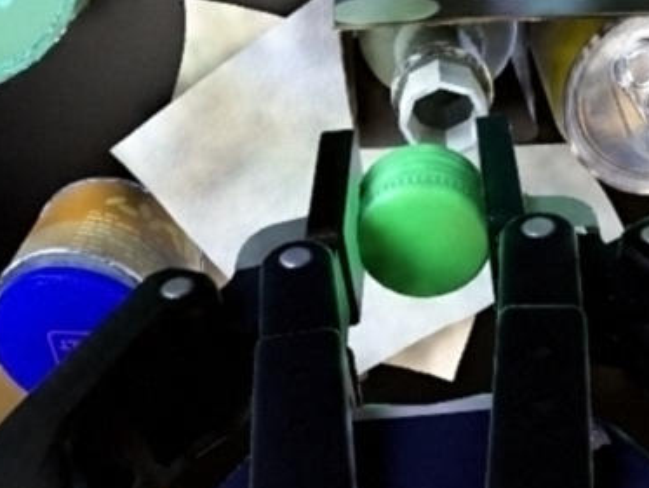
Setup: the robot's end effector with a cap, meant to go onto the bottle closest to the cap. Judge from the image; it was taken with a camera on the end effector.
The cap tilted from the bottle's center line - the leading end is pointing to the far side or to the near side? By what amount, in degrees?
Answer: 0°

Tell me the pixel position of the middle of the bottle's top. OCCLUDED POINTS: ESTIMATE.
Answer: (444, 121)

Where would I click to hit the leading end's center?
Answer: (422, 198)

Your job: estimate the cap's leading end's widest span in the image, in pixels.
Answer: 129 px

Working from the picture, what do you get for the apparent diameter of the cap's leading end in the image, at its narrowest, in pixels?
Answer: 111 px

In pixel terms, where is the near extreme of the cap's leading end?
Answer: (419, 140)

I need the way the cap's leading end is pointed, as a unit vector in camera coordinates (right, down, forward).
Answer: [-0.01, -0.50, 0.87]

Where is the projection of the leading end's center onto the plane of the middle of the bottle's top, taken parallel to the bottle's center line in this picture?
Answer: (421, 122)
